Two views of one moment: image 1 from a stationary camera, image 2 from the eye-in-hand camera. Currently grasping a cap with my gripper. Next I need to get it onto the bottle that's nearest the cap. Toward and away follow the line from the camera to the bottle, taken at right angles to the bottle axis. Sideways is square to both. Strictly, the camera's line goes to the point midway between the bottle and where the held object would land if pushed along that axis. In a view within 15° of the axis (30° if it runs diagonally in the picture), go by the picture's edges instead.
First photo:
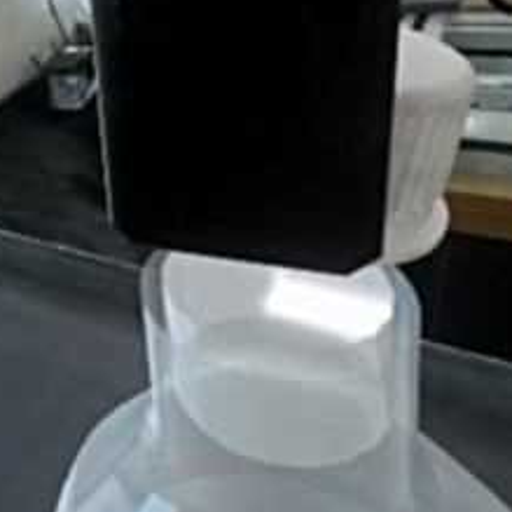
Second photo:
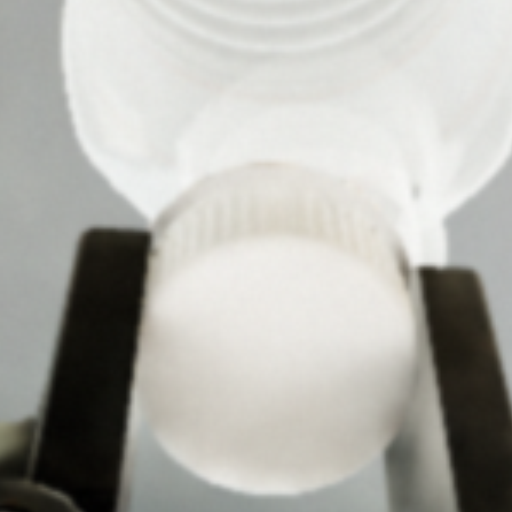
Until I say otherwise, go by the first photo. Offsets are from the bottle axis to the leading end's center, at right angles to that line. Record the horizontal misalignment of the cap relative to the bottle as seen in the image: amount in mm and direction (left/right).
2.3 mm right
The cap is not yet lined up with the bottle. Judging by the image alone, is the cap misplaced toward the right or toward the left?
Toward the right
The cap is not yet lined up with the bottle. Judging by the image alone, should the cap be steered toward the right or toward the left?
Toward the left
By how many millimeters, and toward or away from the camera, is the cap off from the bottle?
4.5 mm away from the camera.
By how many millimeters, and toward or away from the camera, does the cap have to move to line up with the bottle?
4.5 mm toward the camera.
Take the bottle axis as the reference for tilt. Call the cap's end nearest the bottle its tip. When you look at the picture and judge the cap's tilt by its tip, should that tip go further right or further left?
The tip should go further right.
